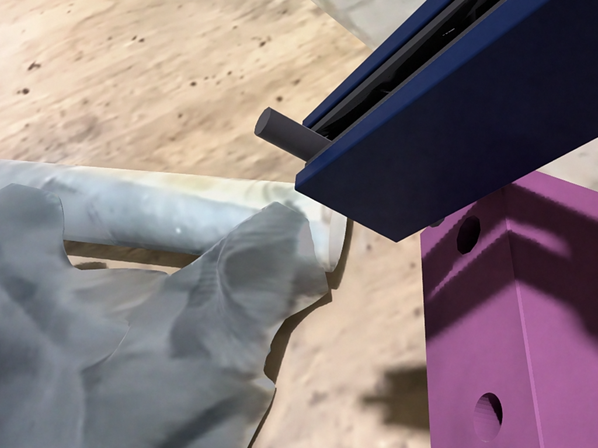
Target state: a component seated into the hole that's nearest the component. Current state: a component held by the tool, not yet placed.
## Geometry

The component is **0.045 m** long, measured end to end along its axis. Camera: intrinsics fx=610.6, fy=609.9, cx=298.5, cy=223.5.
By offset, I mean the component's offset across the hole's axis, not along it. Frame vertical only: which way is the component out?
Toward the top
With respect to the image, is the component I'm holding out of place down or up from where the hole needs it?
up
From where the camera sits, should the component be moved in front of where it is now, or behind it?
behind
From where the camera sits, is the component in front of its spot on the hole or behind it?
in front
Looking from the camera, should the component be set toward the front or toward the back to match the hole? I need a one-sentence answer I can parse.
It should be set toward the back.
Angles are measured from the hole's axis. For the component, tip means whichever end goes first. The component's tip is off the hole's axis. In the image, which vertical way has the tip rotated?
Down
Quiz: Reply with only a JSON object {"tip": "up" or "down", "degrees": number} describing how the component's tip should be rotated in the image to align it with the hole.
{"tip": "up", "degrees": 9}
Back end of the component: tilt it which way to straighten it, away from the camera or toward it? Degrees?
Away from the camera, 10°
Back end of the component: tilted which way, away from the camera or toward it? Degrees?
Toward the camera, 10°
